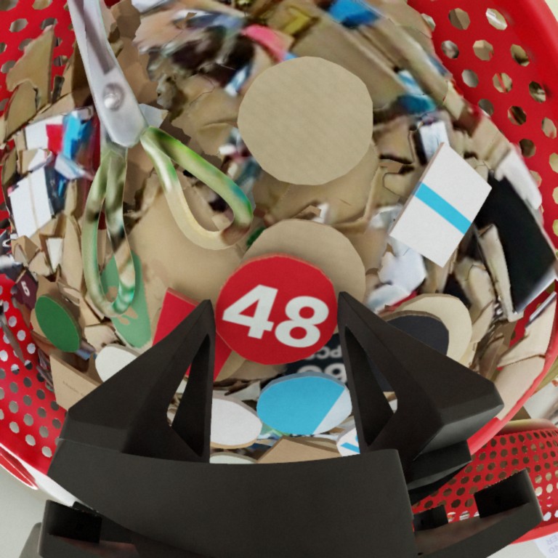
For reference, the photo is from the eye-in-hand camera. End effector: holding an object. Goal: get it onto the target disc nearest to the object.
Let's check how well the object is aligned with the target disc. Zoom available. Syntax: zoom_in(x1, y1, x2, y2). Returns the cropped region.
zoom_in(160, 130, 420, 390)
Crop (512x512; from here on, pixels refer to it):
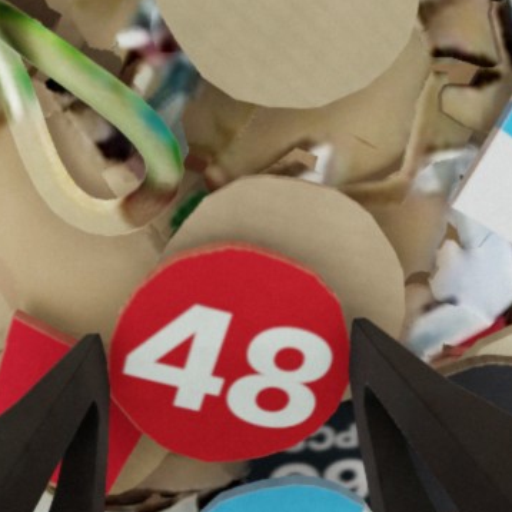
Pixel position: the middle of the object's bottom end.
(227, 359)
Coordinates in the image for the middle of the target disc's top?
(281, 309)
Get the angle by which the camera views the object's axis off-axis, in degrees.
32 deg
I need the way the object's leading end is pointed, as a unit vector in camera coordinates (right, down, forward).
[-0.05, -0.42, 0.91]
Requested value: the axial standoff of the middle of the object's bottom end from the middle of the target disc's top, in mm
5.9 mm
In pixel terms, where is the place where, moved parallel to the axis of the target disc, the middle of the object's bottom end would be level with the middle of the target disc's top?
(229, 346)
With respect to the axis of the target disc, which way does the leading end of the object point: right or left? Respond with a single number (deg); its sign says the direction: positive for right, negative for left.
-6
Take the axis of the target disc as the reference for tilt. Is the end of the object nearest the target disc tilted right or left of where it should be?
left
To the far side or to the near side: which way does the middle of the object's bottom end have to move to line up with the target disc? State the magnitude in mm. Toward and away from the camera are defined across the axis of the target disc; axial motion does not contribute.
Near side, 10.4 mm
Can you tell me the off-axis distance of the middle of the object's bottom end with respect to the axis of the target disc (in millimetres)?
15.4 mm
